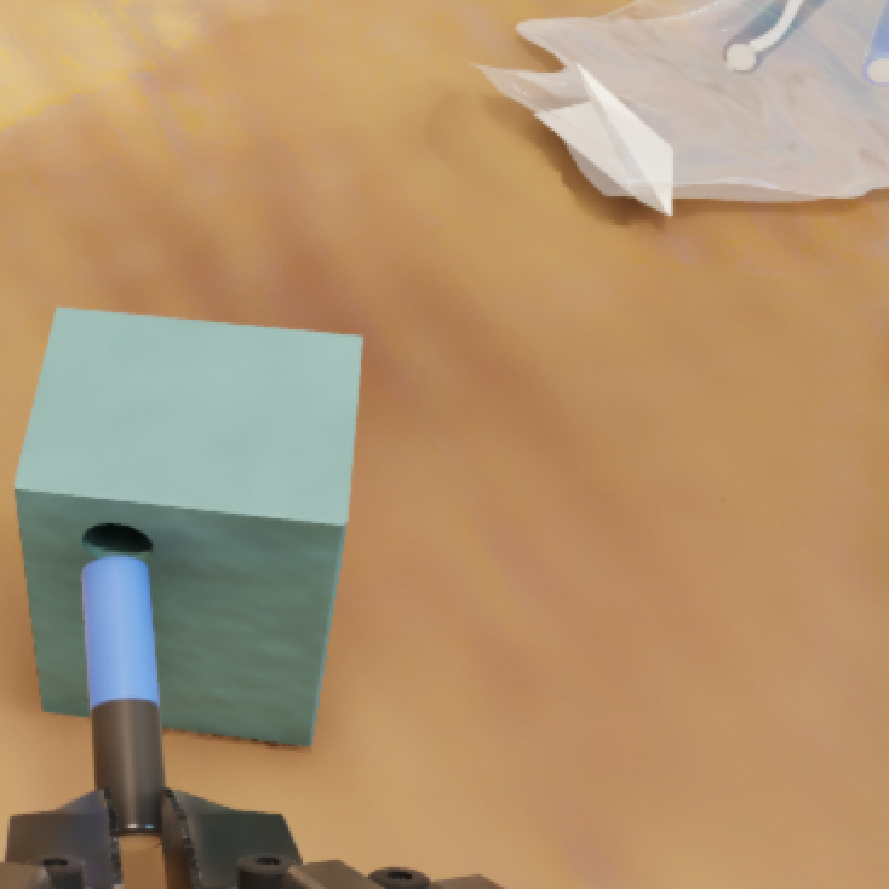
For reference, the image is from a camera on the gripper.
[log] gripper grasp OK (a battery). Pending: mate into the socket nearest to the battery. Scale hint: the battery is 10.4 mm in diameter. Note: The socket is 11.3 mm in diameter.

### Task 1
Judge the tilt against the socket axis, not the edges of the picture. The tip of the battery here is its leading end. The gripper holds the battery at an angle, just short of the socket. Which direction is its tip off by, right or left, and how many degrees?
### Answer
Left, 13 degrees

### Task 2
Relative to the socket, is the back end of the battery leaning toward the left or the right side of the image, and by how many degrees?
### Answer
Toward the right side, 13 degrees

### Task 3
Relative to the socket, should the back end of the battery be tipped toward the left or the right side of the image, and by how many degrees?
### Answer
Toward the left side, 13 degrees

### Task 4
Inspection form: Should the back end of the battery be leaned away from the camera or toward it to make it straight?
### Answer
The back end should be leaned 6° toward the camera.
